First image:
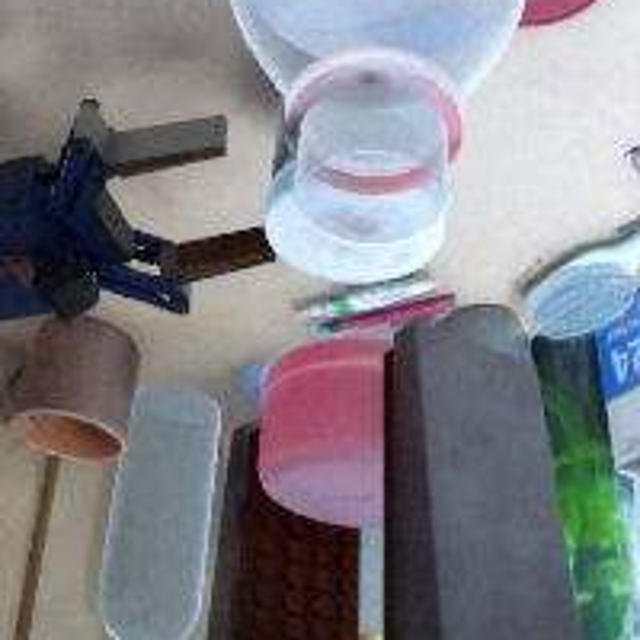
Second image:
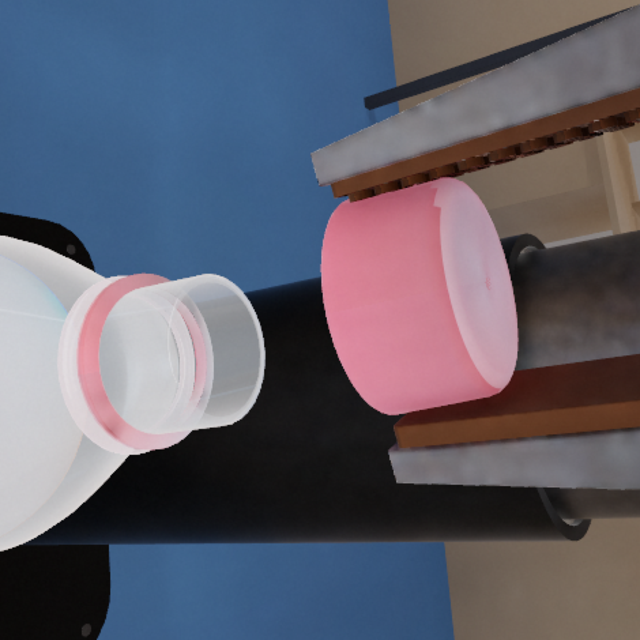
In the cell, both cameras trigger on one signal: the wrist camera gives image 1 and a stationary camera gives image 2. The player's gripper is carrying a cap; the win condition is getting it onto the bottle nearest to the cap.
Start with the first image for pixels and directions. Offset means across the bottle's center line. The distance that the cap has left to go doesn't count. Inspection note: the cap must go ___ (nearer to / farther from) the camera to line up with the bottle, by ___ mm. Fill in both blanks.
Nearer to, 4.4 mm
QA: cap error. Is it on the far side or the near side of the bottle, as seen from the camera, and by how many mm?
Far side, 4.4 mm
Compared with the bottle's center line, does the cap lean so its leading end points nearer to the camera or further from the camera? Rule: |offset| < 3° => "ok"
ok
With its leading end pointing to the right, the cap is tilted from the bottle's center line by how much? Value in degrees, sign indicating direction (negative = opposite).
3
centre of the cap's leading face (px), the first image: (373, 391)
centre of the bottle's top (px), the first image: (372, 200)
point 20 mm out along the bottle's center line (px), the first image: (369, 301)
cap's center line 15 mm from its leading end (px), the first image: (367, 485)
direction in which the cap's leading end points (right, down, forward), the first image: [0.05, -0.72, 0.69]
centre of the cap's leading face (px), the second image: (375, 304)
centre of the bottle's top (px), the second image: (218, 348)
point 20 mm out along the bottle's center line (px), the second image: (316, 331)
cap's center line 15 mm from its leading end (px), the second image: (472, 284)
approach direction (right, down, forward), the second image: [-0.86, 0.20, 0.46]
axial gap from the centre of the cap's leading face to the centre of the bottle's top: 33.2 mm
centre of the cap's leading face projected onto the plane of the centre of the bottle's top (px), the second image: (202, 336)
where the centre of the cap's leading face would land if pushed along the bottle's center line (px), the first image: (376, 217)
